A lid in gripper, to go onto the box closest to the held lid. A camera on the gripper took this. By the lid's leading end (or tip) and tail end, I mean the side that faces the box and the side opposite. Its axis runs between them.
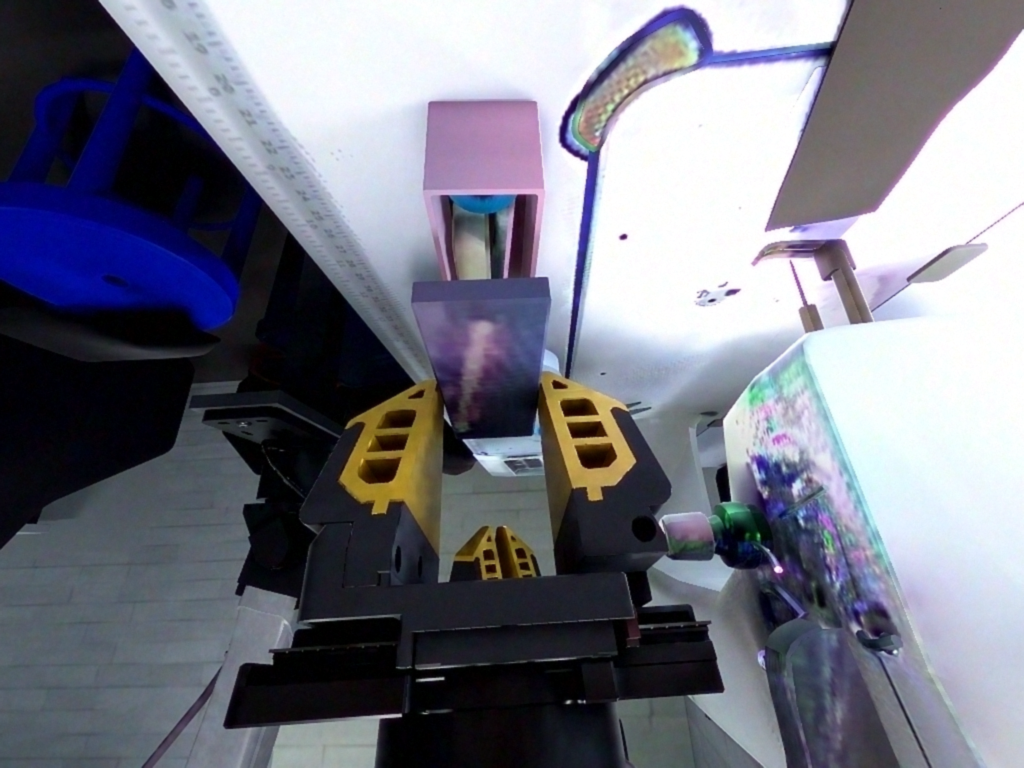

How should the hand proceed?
Swing the lid's tail end 7° farther from the camera, pivoting on its leading end. Shift the lid 10.3 mm closer to the camera. Then guide it straight on.
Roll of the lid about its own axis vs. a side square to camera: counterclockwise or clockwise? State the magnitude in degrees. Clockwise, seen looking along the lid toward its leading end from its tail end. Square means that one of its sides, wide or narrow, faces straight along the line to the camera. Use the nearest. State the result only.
2° counterclockwise
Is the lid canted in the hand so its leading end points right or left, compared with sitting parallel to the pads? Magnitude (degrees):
0°
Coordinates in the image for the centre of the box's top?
[489, 291]
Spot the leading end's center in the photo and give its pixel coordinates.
[489, 371]
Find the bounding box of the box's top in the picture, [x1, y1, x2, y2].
[422, 189, 543, 348]
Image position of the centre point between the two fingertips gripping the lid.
[490, 385]
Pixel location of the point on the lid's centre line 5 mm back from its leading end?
[489, 383]
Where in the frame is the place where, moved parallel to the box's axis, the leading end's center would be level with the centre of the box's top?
[488, 306]
